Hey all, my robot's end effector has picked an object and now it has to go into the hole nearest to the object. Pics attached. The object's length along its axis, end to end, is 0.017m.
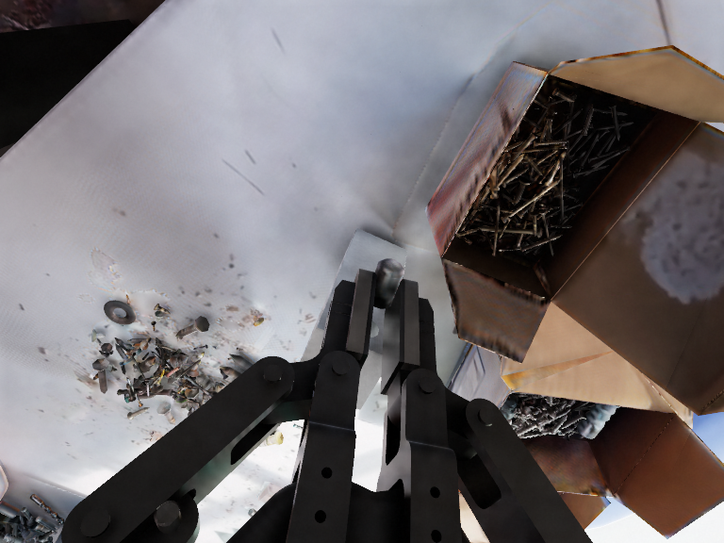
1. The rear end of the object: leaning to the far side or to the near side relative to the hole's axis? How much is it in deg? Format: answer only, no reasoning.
6° to the near side
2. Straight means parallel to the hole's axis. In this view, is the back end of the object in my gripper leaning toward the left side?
Yes
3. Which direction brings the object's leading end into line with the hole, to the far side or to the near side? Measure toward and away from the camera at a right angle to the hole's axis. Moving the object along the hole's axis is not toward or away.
Far side
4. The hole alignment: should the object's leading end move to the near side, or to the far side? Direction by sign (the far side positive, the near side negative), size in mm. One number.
3
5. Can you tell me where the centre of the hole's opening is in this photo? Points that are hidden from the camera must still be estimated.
(364, 326)
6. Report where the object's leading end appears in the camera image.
(379, 299)
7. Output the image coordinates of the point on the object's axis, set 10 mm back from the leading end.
(386, 279)
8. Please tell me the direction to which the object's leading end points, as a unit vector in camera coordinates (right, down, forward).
[-0.24, 0.76, 0.60]
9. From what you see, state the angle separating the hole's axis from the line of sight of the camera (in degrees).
52
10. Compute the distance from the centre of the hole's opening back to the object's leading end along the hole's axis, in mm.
17
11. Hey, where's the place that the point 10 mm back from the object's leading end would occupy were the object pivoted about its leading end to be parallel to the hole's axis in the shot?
(390, 279)
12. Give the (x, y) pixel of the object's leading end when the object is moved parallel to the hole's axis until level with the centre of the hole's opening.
(362, 330)
